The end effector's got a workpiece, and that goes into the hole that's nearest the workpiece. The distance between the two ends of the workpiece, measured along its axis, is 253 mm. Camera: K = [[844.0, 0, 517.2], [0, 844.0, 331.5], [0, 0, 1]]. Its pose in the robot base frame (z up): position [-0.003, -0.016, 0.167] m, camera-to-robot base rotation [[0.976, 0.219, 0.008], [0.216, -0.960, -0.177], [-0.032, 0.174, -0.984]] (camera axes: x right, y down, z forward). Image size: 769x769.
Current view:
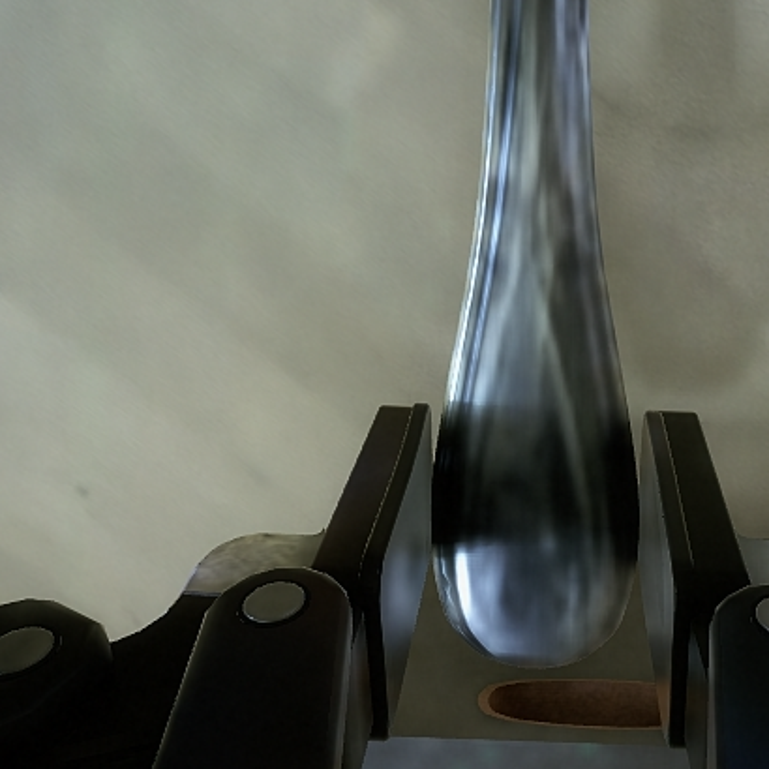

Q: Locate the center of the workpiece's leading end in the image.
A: (531, 665)
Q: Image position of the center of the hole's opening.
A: (601, 702)
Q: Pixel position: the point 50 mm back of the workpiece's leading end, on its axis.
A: (537, 306)
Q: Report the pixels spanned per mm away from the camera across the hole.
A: 4.3
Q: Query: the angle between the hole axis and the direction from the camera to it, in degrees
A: 56 degrees
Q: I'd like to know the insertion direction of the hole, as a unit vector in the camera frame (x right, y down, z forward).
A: [0.00, 0.98, 0.17]
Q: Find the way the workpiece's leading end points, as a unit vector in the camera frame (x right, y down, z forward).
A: [-0.01, 0.99, 0.13]
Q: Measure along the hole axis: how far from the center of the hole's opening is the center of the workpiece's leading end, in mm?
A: 6.6 mm
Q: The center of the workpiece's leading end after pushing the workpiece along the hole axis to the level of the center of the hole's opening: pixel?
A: (531, 709)
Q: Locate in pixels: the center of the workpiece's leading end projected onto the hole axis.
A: (602, 660)
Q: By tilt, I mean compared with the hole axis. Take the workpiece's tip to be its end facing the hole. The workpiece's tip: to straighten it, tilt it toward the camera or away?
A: Away, by 3°.
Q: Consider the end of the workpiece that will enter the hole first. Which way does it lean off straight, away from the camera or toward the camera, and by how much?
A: Toward the camera, 3°
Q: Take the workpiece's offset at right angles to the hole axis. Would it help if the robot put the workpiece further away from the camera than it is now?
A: Yes
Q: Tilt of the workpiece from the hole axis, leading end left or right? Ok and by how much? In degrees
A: left, 1 degree
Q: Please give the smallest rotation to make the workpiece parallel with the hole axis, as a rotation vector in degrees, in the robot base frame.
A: [3, 1, 1]
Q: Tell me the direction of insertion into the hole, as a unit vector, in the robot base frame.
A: [0.22, -0.98, 0.00]
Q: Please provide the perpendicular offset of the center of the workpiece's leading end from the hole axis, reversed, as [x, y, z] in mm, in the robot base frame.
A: [9.6, 2.1, -1.7]
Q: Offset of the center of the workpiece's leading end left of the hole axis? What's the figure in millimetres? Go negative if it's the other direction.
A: 9.8
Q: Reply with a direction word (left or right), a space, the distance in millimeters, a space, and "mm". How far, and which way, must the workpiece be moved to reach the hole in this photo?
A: right 9.8 mm
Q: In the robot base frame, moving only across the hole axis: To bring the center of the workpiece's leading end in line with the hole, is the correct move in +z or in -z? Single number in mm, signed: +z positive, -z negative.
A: -1.7
